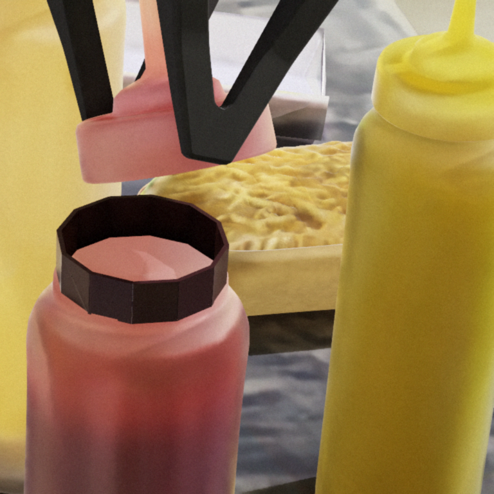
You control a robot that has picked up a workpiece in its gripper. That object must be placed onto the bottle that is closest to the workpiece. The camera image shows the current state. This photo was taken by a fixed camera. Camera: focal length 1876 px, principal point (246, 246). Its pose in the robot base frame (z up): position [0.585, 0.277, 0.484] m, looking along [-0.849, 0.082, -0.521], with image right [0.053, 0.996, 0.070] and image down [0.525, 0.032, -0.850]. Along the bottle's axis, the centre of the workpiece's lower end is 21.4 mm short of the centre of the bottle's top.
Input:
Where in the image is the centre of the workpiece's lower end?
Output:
(180, 165)
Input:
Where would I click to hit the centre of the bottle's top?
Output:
(142, 237)
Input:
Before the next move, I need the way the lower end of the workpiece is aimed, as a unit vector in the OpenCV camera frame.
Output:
[0.16, 0.97, 0.16]
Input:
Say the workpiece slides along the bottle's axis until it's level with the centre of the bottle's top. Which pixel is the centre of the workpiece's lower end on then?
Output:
(176, 229)
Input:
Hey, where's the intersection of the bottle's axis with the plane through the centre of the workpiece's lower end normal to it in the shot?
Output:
(145, 173)
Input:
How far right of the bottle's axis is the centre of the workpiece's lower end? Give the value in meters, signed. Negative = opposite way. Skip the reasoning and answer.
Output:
+0.0100
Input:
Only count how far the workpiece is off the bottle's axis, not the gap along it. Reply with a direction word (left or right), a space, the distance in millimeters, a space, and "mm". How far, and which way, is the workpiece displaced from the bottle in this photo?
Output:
right 10.0 mm
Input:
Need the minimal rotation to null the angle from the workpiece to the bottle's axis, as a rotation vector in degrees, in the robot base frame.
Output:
[-12, 23, 0]
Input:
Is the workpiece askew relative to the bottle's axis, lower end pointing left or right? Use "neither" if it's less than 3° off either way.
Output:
Right
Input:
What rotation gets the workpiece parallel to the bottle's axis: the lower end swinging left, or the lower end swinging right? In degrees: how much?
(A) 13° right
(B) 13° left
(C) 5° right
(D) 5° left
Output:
B
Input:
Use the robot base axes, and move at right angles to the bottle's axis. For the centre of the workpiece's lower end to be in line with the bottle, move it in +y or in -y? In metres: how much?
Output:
-y, 0.0102 m
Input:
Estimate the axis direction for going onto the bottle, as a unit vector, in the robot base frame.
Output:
[0.00, 0.00, -1.00]
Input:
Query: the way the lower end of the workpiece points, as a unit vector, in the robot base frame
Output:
[0.39, 0.21, -0.90]
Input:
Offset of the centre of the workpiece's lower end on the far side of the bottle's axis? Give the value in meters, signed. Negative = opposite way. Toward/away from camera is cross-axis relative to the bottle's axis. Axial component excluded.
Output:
+0.0054
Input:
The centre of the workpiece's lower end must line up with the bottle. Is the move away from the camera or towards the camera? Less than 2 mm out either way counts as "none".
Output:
Towards
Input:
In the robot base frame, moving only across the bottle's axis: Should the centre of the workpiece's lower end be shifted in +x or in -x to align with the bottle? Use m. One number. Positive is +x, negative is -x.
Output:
+0.0050
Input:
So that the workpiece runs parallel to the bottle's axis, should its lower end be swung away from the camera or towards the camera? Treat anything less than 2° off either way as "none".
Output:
Away
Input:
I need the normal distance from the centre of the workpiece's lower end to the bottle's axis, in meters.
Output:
0.0113 m
